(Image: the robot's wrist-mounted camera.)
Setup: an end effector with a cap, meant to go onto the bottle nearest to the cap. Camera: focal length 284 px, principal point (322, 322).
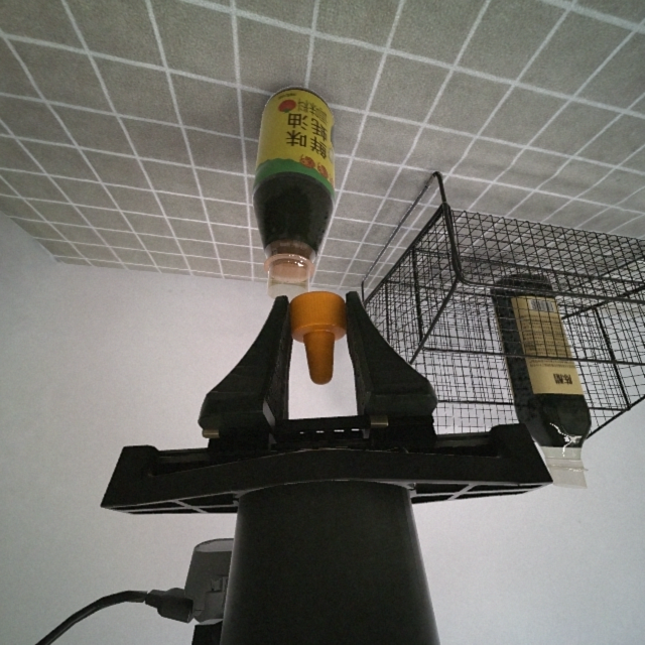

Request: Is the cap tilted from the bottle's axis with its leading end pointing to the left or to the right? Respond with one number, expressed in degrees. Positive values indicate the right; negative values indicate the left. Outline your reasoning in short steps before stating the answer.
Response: Leading end at (317, 305)
30 mm back along its center line: (320, 356)
If it were straight, that would be at (315, 357)
The difference has a component of 4.1 px to the right
At about 1.92 px/mm, that's 4.1 / 1.92 = 2.1 mm
Its rear end leans asin(2.1 / 30) = 4° that way, so its leading end points to the left
Answer: -4
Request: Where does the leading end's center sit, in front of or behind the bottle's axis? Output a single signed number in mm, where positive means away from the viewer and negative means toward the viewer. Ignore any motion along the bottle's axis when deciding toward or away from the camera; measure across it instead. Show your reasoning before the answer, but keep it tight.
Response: Leading end at (317, 305), bottle at (289, 273)
Gap along the axis ≈ 24.9 mm
Pushed straight on, it lands at (318, 266)
Its miss has a component of 8.3 px toward the viewer
Scale that way ≈ 0.87 px/mm
Offset = 8.3 / 0.87 = 9.5 mm
Answer: -9.5
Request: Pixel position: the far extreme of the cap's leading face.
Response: (315, 317)
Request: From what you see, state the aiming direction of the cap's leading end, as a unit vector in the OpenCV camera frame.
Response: [-0.06, -0.91, 0.41]
